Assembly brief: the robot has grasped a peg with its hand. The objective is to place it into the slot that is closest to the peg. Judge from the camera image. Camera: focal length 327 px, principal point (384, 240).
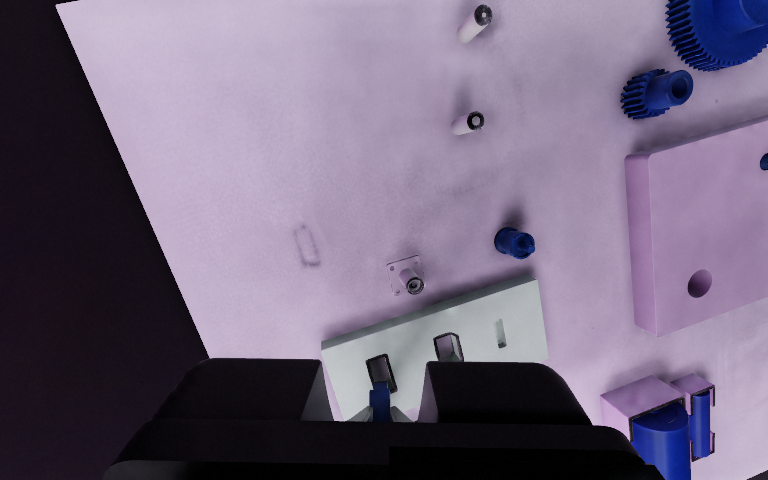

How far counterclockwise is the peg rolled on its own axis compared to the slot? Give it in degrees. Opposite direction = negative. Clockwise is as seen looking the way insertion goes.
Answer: -9
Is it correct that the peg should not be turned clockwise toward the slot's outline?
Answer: Yes
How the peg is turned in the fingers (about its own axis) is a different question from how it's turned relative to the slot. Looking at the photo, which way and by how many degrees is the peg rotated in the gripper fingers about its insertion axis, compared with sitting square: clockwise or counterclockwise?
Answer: counterclockwise, 7°
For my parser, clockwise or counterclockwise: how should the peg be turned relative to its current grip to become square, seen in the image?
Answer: clockwise
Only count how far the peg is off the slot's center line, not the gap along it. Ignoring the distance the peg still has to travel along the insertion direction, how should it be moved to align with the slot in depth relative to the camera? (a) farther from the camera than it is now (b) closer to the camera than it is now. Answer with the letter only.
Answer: b
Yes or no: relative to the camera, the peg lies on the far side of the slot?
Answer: Yes
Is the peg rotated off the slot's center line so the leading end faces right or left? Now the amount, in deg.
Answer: 10° right
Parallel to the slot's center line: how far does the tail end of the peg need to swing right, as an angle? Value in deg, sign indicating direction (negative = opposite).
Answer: +10
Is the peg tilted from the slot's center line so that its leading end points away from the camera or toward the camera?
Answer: Away
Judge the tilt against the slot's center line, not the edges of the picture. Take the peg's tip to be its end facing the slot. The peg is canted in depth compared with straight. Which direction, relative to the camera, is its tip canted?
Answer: Away from the camera
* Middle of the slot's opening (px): (381, 376)
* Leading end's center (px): (382, 398)
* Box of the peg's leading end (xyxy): [373, 380, 390, 416]
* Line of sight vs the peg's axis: 33°
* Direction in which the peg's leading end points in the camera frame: [0.02, -0.12, 0.99]
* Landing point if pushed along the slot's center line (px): (380, 391)
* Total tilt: 13°
